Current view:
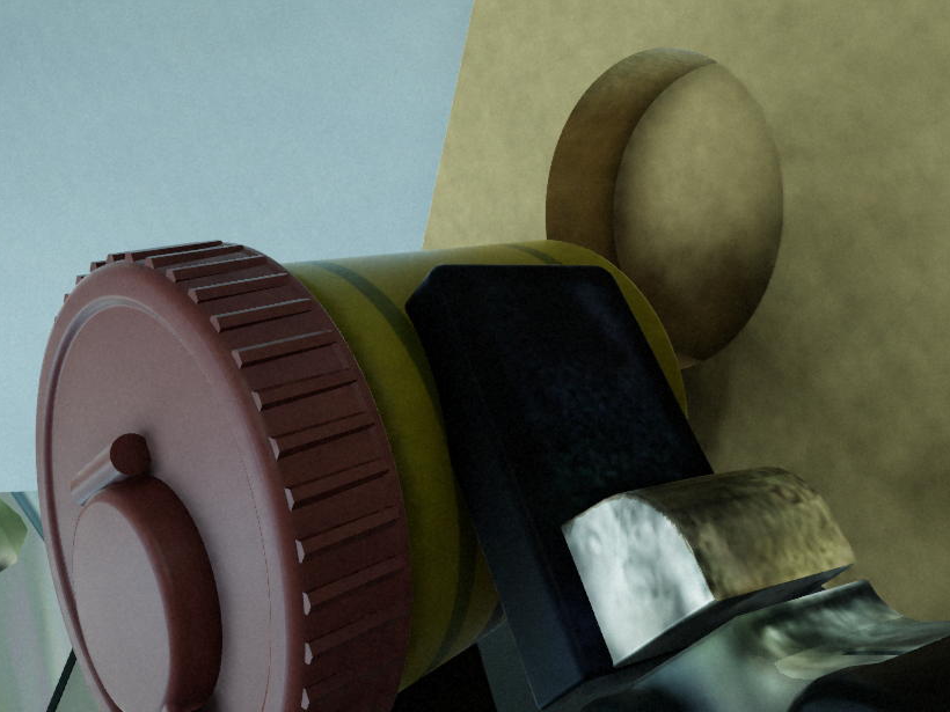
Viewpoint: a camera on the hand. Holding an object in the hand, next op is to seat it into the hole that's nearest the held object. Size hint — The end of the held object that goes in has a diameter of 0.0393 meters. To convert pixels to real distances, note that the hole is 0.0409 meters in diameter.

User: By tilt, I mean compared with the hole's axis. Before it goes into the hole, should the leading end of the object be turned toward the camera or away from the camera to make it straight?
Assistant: toward
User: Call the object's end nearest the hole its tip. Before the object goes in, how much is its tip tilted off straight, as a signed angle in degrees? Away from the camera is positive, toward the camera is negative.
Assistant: +5°
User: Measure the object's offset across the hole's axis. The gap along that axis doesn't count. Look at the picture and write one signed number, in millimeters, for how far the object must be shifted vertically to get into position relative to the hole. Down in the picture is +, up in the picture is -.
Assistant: -22.5 mm
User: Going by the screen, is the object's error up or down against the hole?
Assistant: The error is down on the screen.
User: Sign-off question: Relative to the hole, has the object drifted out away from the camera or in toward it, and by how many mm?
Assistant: Out away from the camera, 6.3 mm
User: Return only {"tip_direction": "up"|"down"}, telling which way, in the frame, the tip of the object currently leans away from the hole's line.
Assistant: {"tip_direction": "up"}
